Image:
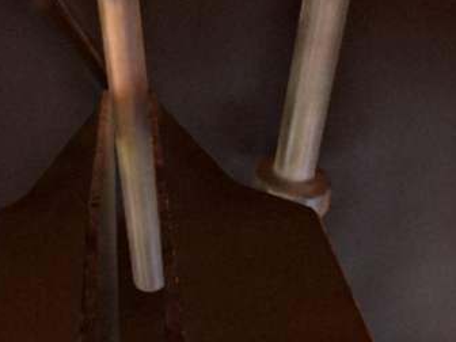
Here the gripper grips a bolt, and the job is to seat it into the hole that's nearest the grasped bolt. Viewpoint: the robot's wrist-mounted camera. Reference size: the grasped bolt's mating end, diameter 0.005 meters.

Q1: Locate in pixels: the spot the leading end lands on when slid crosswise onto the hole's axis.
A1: (186, 292)
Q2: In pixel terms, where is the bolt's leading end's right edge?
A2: (167, 281)
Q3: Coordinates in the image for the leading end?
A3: (151, 281)
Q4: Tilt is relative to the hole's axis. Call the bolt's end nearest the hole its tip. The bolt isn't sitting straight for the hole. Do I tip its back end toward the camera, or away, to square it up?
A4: Toward
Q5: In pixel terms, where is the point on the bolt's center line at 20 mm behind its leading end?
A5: (137, 163)
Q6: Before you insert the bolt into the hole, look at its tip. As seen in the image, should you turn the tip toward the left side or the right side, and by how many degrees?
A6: The left side, 9 degrees
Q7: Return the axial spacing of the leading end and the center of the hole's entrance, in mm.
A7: 7
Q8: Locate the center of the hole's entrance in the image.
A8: (182, 327)
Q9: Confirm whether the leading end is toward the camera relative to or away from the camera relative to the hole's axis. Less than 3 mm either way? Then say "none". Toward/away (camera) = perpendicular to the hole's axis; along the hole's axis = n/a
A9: none
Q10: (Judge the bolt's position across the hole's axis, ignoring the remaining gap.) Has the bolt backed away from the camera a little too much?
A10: Yes
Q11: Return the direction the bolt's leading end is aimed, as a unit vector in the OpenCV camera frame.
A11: [0.12, 0.92, 0.37]
